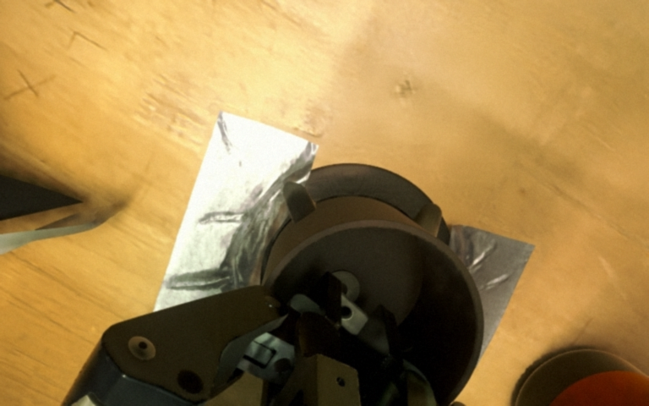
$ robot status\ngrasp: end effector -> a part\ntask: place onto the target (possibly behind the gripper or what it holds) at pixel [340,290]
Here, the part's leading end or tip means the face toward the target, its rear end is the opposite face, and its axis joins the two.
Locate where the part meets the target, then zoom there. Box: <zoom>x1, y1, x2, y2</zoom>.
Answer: <zoom>300, 240, 420, 360</zoom>
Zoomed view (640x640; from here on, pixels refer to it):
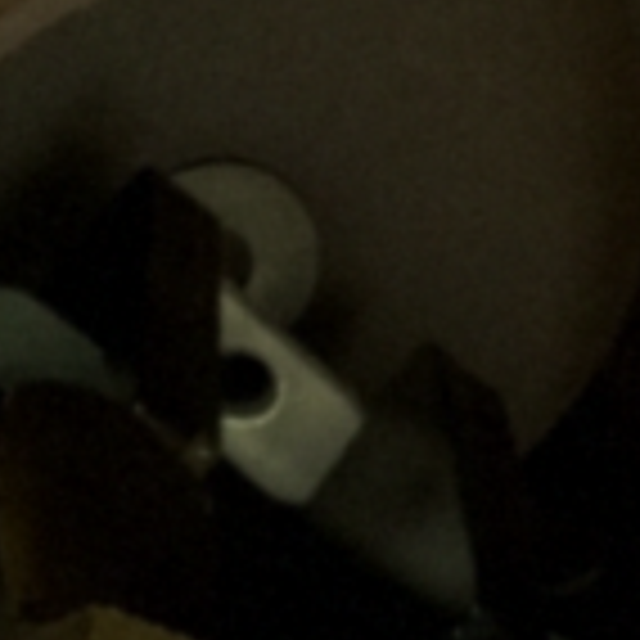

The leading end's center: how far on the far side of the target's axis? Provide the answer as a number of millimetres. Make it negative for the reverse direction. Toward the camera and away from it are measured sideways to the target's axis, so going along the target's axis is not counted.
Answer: -3

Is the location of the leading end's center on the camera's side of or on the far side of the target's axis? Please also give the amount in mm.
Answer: 3 mm to the camera's side

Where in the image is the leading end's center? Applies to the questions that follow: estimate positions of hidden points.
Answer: (237, 370)

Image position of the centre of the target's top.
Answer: (213, 265)

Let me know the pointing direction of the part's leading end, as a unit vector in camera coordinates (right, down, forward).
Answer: [-0.05, -0.18, 0.98]

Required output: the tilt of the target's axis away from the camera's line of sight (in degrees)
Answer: 22

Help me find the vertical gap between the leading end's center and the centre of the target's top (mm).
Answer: 29

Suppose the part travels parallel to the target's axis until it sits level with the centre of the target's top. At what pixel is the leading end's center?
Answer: (206, 235)
